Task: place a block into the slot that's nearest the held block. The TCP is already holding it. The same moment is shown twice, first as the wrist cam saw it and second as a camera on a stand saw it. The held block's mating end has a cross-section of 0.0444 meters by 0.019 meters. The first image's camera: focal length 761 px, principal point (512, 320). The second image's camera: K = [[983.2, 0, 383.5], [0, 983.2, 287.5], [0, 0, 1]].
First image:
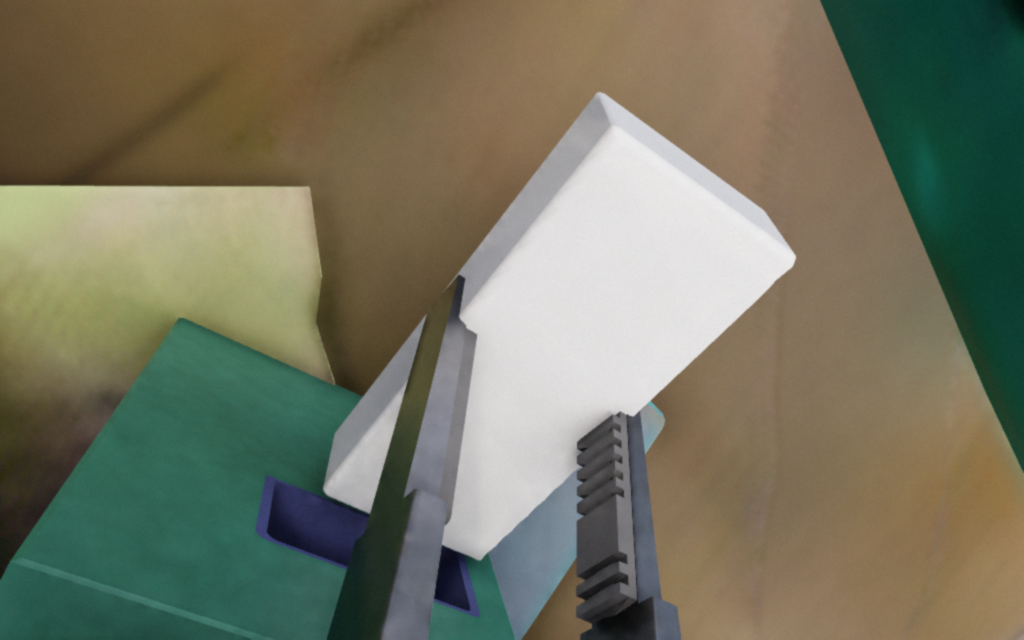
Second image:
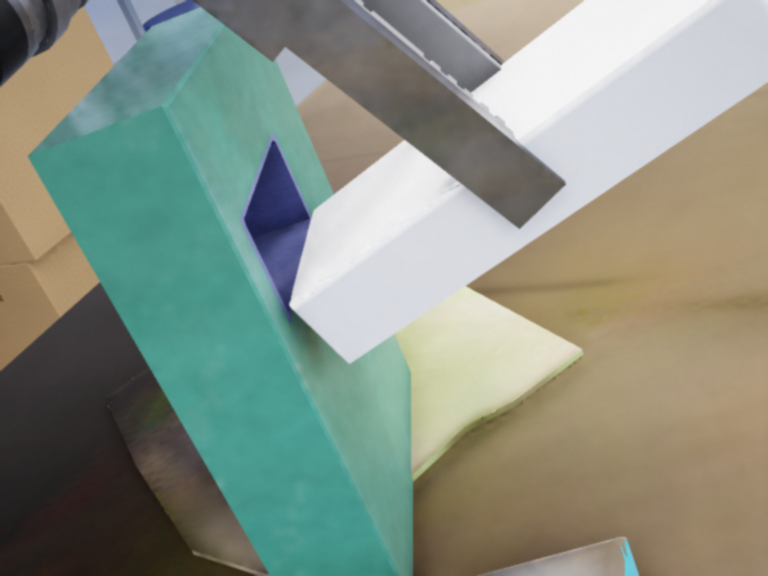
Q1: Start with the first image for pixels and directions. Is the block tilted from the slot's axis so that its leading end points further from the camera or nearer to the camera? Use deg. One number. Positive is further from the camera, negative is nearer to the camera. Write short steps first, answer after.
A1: If it were straight, the block would be seen about 66° from end-on
It's seen about 49° from end-on
Its rear end leans 66 - 49 = 17° nearer to the camera, so its leading end points further from the camera
Final answer: 17
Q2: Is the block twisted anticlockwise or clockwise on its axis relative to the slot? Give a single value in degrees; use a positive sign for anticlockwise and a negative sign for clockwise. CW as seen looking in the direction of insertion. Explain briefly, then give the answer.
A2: Across its leading end, its midline runs from (325, 466) to (479, 532)
Matched to the slot, that would run from (325, 465) to (478, 534)
So it's rolled about 1° anticlockwise
Final answer: 1
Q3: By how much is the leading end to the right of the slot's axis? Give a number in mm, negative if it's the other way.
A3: 1.6
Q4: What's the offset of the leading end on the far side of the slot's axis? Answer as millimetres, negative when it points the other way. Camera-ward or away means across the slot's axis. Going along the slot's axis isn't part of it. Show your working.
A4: The first image: leading end at (405, 501), slot at (371, 545)
The second image: leading end at (327, 282), slot at (280, 219)
Let g be the gap along the axis, d the offset away from the first image's camera, and s the offset to the right in the first image
s ≈ 1.6 mm
In the first image it looks 12.9 mm out along the axis: 0.88 g + 0.47 d = 12.9
In the second image it looks 16.9 mm across the axis (down is positive): 1.0 d + 0.03 s = 16.9
Solving: g = 5.7 mm, d = 16.9 mm
Final answer: 16.9
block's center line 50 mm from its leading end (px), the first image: (523, 368)
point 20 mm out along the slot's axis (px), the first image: (414, 473)
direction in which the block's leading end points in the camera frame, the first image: [-0.58, 0.68, 0.44]
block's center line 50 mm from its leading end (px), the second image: (504, 152)
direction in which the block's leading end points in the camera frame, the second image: [-0.76, 0.54, 0.36]
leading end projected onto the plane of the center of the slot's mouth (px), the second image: (304, 290)
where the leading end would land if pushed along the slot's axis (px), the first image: (394, 519)
